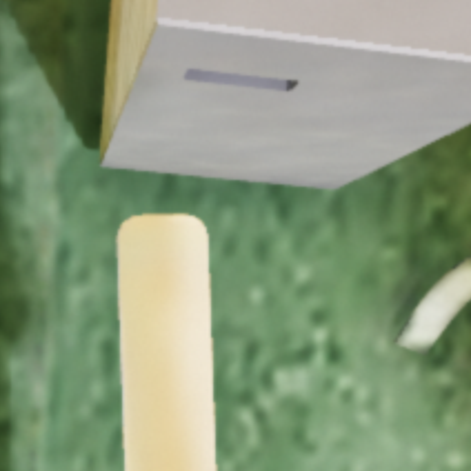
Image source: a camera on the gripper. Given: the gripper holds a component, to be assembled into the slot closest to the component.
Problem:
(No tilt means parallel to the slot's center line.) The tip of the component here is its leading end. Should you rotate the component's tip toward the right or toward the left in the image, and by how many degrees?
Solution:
Toward the right, 6.1°
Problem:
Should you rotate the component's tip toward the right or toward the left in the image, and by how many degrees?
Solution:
Toward the right, 6.1°
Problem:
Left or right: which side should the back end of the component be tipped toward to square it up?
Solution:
Left
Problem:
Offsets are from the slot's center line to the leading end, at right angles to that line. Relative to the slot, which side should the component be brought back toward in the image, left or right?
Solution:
Right
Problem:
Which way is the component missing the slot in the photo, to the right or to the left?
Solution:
It's missing it to the left.
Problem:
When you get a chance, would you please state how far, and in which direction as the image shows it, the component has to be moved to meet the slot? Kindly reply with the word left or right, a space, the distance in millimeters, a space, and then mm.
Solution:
right 8.2 mm
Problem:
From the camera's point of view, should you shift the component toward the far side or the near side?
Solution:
The near side
